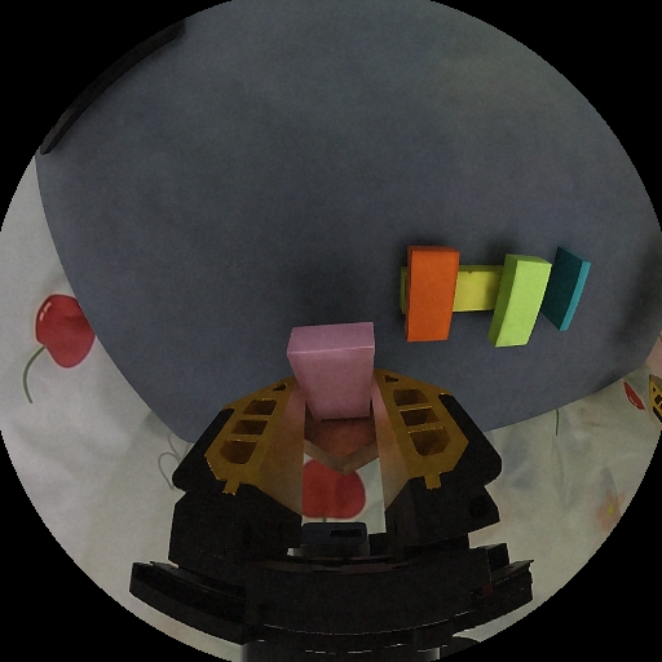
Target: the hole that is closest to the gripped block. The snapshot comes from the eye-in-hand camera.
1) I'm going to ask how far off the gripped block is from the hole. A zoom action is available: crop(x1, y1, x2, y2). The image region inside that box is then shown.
crop(240, 260, 440, 460)
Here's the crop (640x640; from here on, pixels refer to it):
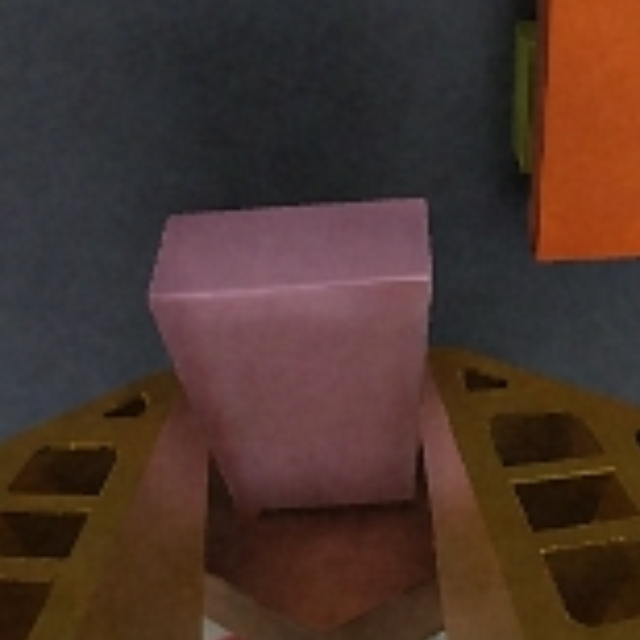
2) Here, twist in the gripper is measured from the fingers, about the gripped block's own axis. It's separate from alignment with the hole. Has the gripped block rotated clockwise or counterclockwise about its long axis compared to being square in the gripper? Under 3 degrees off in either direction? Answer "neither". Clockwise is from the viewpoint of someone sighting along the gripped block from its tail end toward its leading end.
neither
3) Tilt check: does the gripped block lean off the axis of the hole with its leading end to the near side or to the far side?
Far side
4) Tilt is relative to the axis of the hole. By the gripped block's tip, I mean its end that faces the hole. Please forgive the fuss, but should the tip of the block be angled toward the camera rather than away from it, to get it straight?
Yes
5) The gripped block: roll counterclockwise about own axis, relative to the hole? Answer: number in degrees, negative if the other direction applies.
2
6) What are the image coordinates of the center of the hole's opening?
(328, 483)
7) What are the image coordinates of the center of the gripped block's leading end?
(326, 477)
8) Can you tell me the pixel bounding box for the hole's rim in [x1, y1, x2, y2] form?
[233, 447, 422, 517]
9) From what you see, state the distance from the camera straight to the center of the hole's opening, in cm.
13.8 cm
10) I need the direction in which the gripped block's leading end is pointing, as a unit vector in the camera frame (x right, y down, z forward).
[0.10, 0.68, 0.73]
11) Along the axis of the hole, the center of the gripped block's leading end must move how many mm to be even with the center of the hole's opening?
2 mm
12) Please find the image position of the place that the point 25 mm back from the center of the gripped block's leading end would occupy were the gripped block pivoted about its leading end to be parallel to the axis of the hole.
(312, 384)
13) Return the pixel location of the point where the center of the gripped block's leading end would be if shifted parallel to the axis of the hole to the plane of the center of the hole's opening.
(327, 482)
